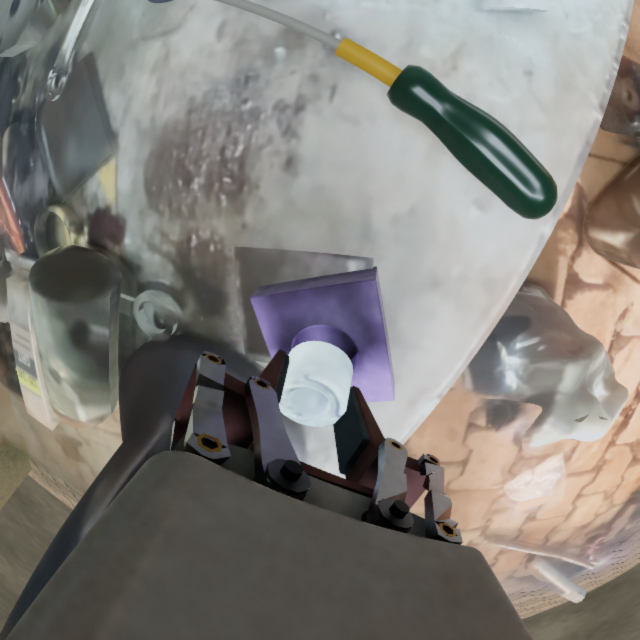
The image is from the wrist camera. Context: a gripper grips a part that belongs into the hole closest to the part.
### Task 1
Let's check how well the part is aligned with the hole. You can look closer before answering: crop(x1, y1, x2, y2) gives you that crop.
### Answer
crop(270, 280, 400, 410)
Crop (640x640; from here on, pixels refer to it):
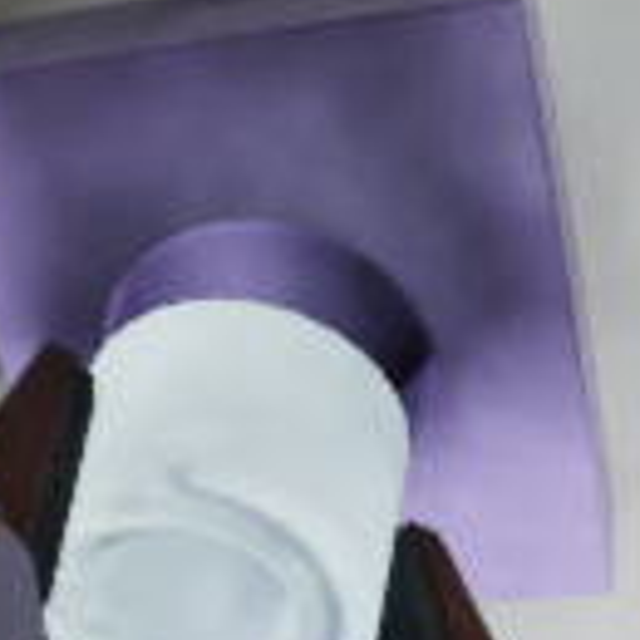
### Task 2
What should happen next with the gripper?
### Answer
Swing the part's rear end 4° toward the viewer, pivoting on its leading end. Then slide it straight in.
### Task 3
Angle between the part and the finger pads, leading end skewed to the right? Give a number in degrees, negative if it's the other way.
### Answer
0
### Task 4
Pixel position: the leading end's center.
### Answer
(244, 432)
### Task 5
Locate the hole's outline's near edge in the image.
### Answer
(307, 228)
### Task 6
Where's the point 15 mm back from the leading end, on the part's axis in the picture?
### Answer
(217, 523)
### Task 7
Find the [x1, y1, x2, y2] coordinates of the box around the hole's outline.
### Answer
[104, 220, 434, 495]
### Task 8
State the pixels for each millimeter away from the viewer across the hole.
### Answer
6.7
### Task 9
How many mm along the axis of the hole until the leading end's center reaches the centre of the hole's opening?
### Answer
13 mm
